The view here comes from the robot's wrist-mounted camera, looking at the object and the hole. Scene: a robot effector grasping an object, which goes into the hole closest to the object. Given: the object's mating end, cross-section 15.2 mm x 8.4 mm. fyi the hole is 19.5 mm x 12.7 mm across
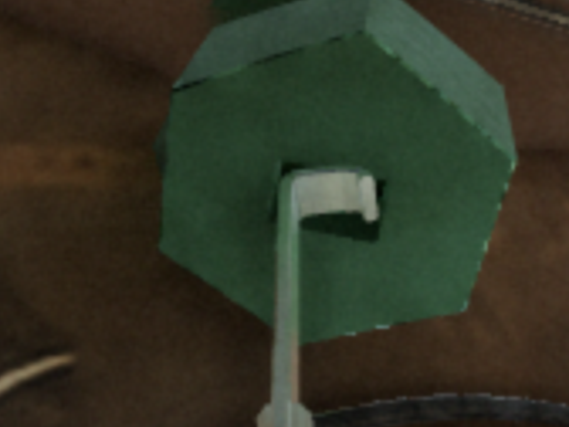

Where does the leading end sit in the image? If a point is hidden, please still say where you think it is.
x=327, y=187

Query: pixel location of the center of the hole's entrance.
x=327, y=202

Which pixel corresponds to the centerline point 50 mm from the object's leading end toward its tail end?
x=336, y=353

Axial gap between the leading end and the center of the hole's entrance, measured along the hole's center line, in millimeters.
1.4 mm

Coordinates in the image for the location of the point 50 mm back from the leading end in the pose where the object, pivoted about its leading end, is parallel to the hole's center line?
x=294, y=349

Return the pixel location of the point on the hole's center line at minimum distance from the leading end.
x=327, y=205

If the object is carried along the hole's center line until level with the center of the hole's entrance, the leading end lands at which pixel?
x=328, y=183

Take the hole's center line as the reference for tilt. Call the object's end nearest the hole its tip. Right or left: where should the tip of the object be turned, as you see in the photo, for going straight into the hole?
right

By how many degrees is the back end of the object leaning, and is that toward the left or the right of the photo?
6°, toward the right.

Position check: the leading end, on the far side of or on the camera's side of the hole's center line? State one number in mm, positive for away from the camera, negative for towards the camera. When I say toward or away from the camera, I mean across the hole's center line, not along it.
-3.5

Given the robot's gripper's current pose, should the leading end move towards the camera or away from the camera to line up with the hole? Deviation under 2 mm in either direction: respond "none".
away

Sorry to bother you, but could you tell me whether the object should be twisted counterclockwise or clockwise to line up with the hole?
Clockwise

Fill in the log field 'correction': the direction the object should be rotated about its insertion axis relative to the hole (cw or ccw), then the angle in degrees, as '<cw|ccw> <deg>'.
cw 17
